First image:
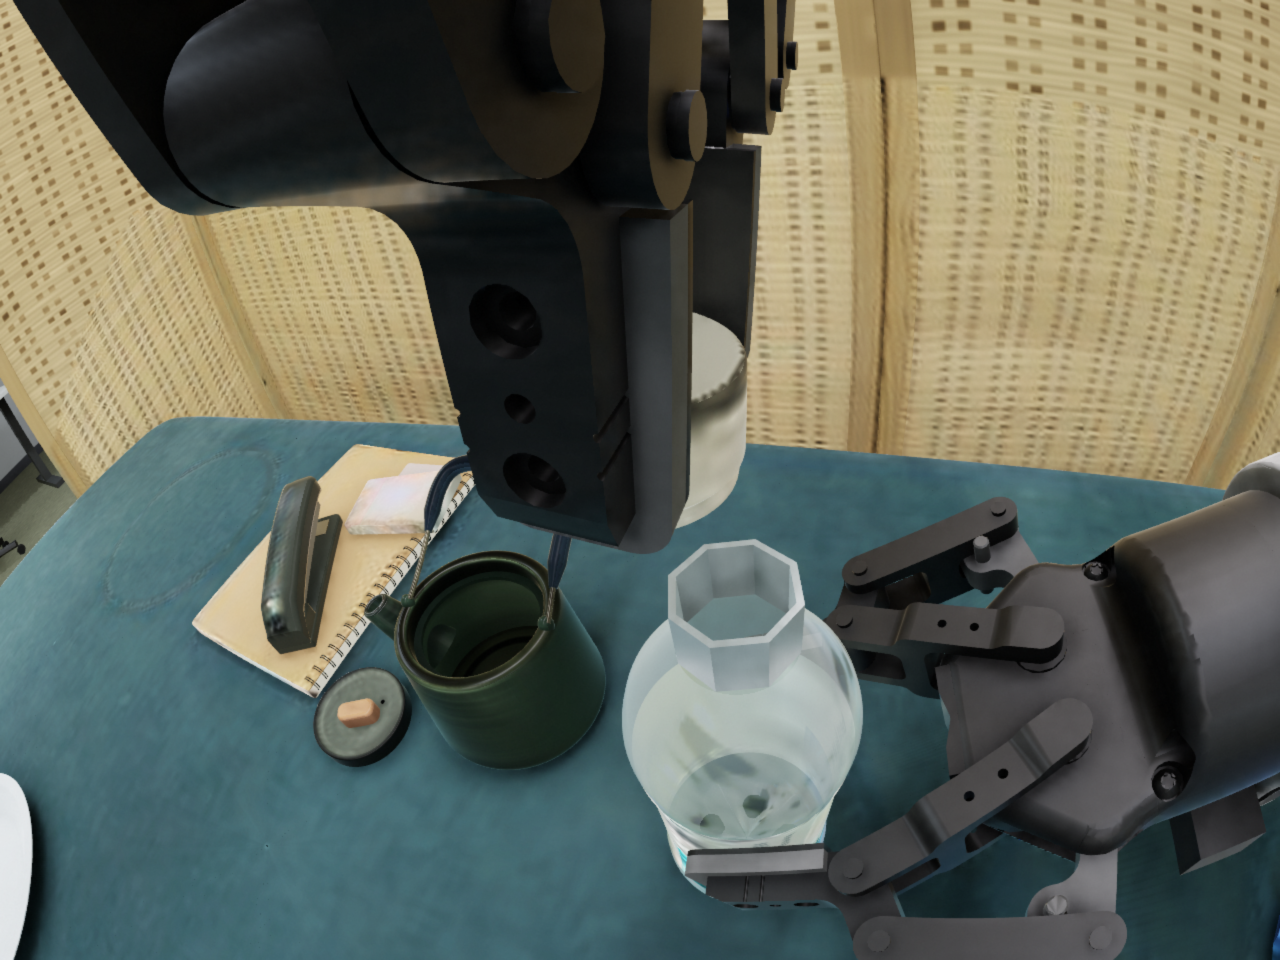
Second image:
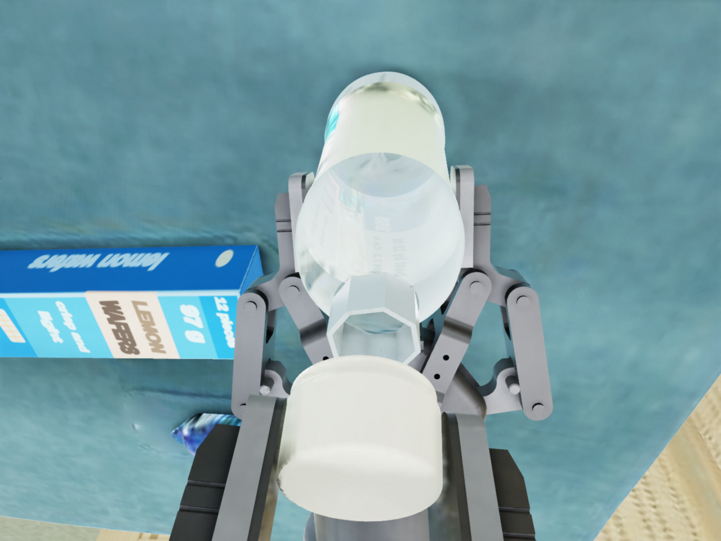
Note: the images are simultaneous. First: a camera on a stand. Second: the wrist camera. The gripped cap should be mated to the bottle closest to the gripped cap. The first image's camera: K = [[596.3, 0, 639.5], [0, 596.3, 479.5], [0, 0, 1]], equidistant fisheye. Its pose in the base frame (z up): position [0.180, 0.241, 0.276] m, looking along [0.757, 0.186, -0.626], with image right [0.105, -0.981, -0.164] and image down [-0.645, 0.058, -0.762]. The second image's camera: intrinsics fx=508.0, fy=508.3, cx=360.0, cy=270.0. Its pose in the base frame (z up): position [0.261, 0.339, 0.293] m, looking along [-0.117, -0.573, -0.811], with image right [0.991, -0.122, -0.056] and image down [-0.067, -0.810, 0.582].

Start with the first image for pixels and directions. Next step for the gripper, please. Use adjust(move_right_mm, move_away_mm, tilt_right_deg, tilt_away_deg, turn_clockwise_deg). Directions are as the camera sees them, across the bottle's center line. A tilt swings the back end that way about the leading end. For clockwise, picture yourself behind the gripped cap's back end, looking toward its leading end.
adjust(12.4, -2.1, -7, 2, 0)
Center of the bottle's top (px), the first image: (734, 589)
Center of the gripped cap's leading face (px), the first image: (637, 463)
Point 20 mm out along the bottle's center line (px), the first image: (727, 507)
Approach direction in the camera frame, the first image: [0.16, 0.76, 0.63]
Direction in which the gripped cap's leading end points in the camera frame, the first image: [0.04, 0.76, 0.65]
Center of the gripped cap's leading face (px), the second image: (363, 399)
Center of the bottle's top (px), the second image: (373, 343)
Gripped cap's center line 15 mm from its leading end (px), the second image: (359, 469)
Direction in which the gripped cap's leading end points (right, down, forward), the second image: [0.05, -0.68, 0.73]
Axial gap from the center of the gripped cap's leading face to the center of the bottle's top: 30 mm
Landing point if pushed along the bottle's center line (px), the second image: (369, 307)
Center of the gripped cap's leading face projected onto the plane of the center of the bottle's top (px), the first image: (664, 590)
